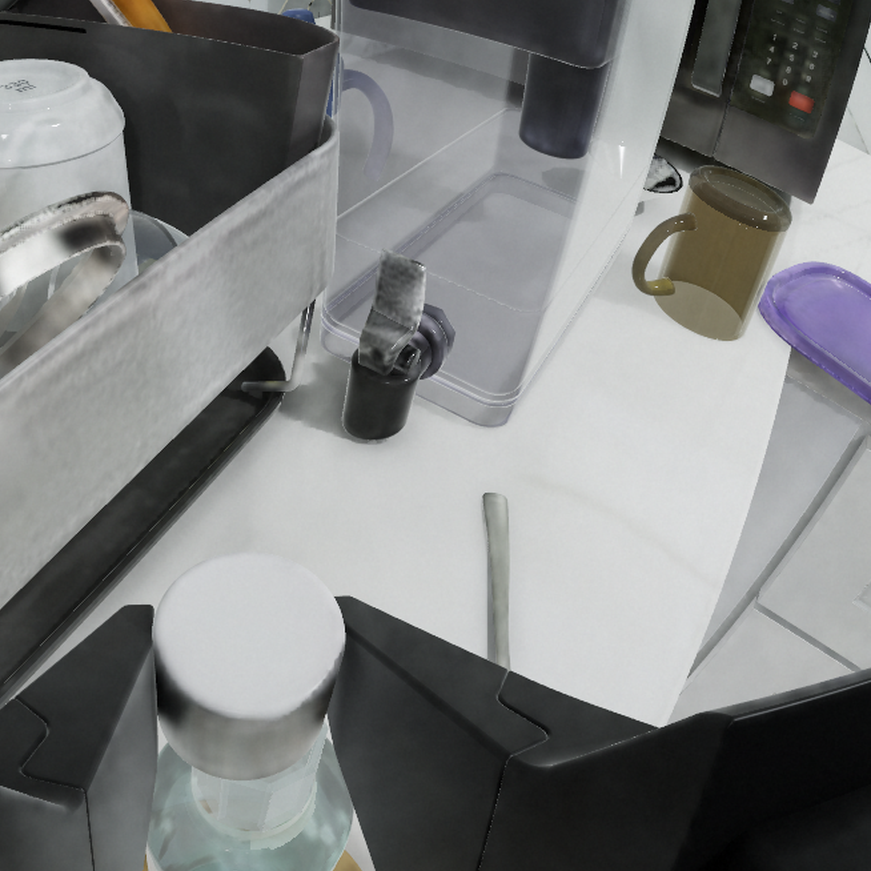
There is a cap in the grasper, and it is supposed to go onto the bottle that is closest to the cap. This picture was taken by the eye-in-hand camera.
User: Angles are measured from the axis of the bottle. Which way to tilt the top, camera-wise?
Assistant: Away from the camera.
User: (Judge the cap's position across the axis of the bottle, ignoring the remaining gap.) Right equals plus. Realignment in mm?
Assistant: 3.8 mm
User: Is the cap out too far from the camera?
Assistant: Yes
